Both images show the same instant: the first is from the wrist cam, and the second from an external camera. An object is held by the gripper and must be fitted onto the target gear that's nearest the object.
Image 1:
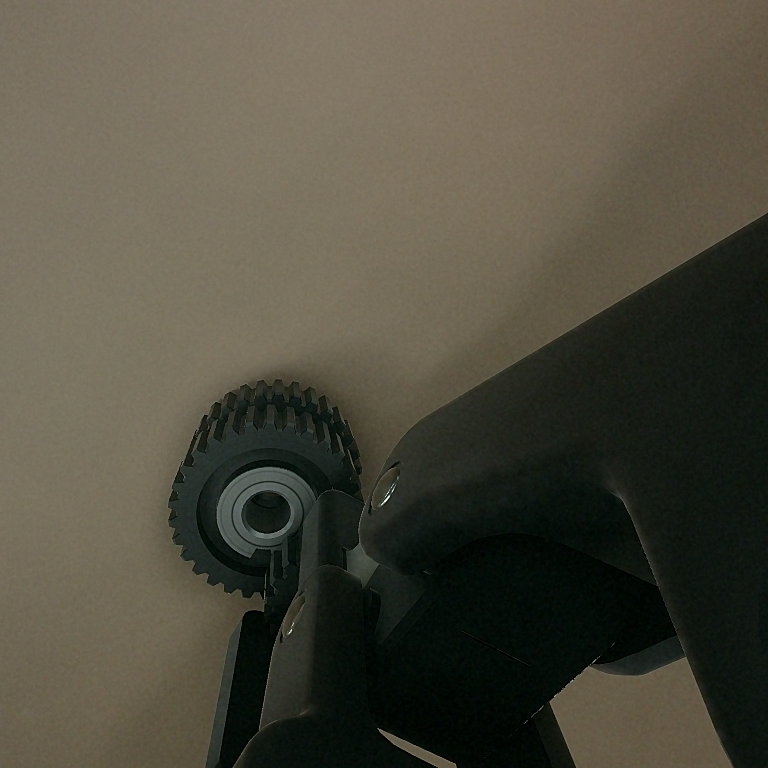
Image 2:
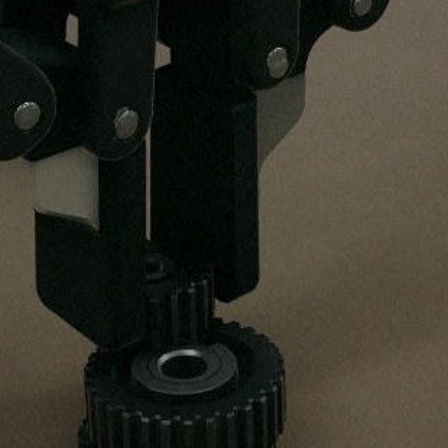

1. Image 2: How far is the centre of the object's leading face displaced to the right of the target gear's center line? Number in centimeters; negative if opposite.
-0.5
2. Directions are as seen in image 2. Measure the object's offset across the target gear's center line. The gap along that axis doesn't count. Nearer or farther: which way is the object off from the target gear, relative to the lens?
Farther
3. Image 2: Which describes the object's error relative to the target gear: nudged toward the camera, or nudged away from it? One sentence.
It's nudged away from the camera.
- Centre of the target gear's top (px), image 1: (268, 514)
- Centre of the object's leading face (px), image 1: (330, 577)
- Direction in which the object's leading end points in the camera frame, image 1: [-0.14, -0.23, 0.96]
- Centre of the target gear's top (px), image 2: (183, 364)
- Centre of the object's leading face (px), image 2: (149, 315)
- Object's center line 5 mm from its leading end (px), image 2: (148, 290)
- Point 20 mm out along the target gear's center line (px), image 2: (178, 254)
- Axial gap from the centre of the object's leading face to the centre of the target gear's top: 0.1 cm
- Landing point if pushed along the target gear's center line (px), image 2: (149, 318)
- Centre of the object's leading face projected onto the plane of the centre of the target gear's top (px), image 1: (330, 575)
